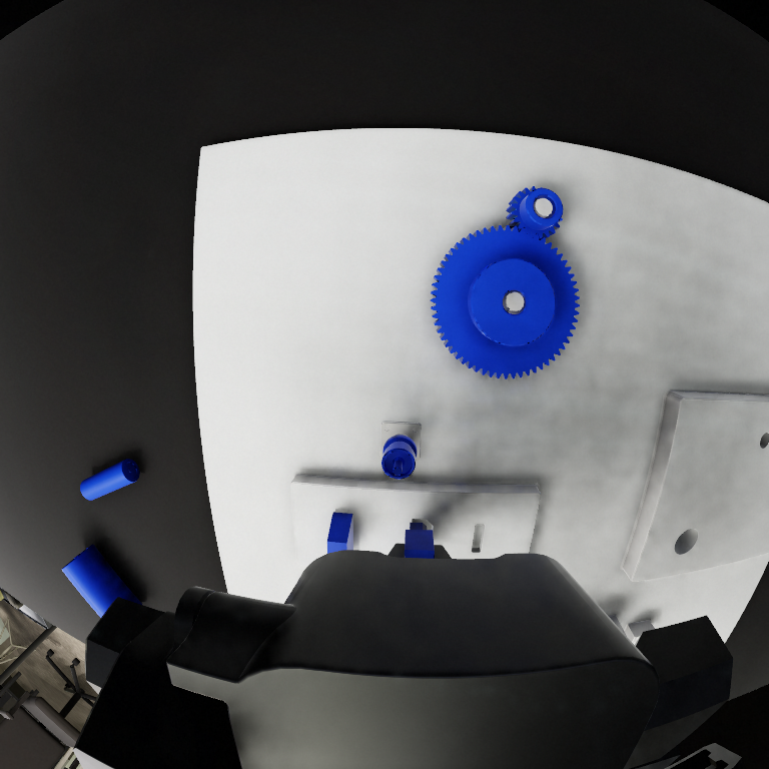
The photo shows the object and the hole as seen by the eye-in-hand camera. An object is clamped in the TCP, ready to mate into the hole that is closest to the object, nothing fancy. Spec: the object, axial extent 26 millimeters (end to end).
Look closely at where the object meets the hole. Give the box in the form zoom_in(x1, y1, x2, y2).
zoom_in(380, 480, 490, 590)
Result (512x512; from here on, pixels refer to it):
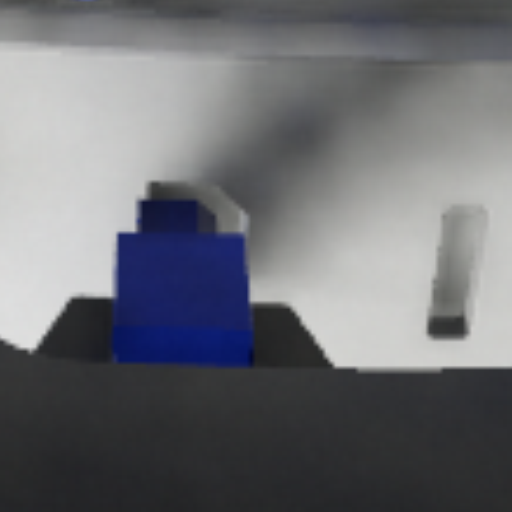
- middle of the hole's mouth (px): (193, 261)
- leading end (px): (174, 267)
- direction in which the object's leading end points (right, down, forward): [0.06, -0.18, 0.98]
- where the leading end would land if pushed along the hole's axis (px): (174, 260)
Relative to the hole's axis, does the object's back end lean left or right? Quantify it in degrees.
right, 1°
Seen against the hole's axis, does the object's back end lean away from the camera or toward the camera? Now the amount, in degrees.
toward, 1°
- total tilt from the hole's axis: 2°
